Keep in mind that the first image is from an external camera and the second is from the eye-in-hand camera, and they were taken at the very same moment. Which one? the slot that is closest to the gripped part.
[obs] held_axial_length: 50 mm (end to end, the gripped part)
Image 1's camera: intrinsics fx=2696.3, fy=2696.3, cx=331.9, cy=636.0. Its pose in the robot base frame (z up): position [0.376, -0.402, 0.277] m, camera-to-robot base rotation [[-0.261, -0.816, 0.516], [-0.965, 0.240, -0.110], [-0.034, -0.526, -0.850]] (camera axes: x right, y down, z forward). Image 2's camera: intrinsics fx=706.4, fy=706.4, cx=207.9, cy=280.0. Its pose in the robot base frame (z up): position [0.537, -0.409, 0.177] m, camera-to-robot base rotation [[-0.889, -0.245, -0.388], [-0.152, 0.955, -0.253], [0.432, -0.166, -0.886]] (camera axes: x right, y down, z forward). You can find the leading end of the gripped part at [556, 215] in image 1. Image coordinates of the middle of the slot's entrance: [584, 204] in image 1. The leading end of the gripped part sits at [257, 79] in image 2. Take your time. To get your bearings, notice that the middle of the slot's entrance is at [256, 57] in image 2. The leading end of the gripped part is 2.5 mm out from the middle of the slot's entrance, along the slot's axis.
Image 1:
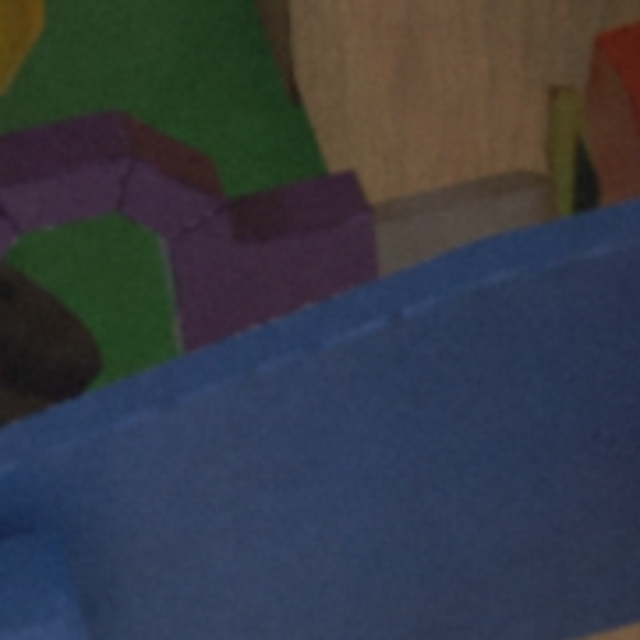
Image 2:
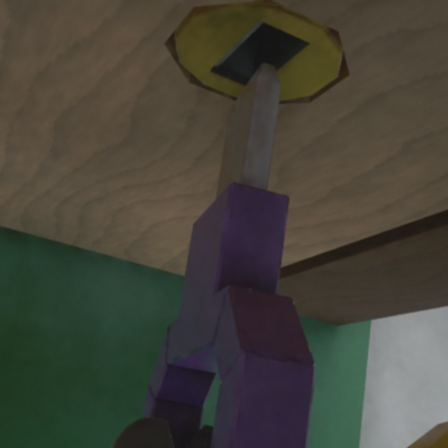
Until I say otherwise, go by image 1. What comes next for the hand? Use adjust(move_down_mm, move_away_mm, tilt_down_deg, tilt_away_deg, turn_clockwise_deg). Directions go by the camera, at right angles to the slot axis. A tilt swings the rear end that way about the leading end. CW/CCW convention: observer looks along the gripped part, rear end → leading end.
adjust(-0.3, 0.3, 0, 1, 11)
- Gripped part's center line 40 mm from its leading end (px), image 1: [59, 333]
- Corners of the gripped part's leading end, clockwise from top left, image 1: [551, 164], [560, 183], [562, 265], [553, 247]
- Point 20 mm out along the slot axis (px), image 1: [339, 264]
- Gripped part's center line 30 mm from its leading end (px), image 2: [217, 350]
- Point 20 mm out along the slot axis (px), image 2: [228, 230]
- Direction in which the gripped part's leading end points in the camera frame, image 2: [0.15, -0.96, 0.25]
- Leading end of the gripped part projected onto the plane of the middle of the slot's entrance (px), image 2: [260, 59]
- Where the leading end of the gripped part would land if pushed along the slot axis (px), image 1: [586, 208]
